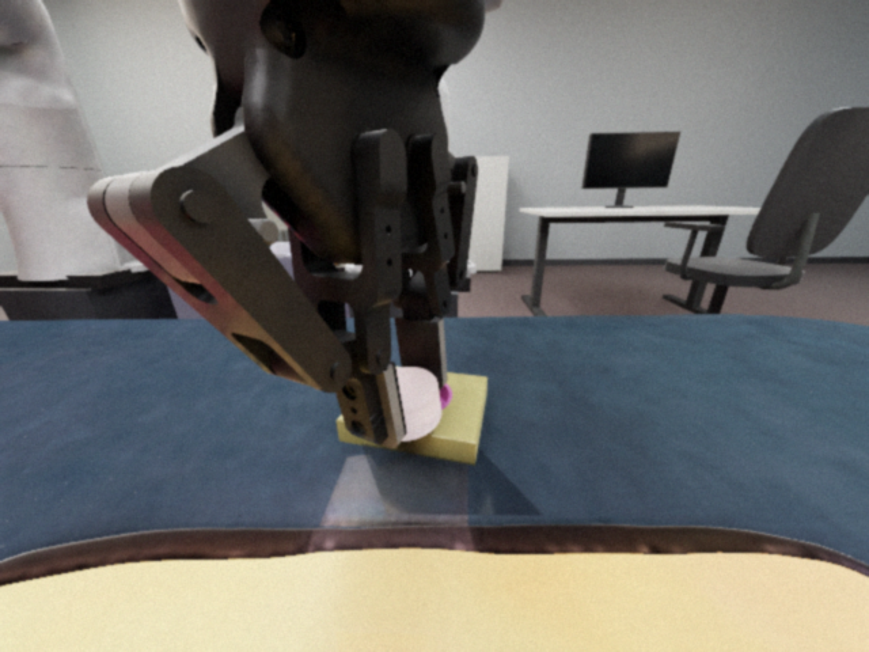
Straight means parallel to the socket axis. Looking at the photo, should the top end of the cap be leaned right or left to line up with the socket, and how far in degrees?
Right, 5.1°

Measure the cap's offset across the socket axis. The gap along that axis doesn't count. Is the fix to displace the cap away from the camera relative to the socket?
Yes

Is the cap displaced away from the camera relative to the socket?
No

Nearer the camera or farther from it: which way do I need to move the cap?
Farther from it.

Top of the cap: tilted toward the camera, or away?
Toward

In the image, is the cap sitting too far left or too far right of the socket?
Left

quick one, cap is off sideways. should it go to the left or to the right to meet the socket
to the right

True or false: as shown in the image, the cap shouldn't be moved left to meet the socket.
True
